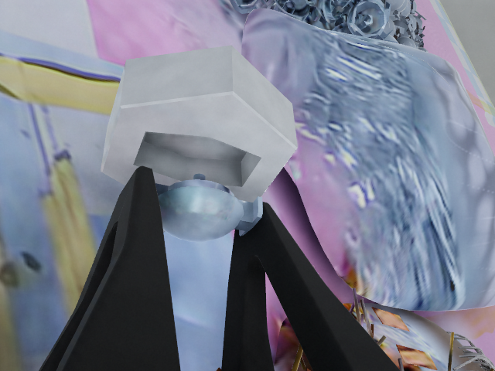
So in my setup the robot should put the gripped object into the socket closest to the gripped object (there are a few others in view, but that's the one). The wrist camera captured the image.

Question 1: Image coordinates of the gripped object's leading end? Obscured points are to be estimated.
[199, 177]

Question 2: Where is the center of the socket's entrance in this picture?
[197, 161]

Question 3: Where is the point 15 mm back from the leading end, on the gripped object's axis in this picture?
[197, 224]

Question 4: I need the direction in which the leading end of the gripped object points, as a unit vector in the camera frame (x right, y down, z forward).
[-0.01, -0.84, 0.54]

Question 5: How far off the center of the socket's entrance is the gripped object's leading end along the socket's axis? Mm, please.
6.9 mm

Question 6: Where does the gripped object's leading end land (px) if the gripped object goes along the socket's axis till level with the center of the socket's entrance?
[199, 157]

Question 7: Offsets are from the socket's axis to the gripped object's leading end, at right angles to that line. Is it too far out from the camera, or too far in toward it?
Too far in toward the camera, 1.6 mm.

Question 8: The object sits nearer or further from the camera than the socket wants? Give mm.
Nearer, 1.6 mm.

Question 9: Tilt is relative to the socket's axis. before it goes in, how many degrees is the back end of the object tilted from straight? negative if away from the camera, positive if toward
-3°

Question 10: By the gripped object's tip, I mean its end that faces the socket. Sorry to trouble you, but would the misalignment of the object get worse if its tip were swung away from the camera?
No

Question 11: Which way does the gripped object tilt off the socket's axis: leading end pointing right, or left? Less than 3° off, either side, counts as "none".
none

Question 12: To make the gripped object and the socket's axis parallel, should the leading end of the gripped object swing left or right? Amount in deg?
Left, 1°
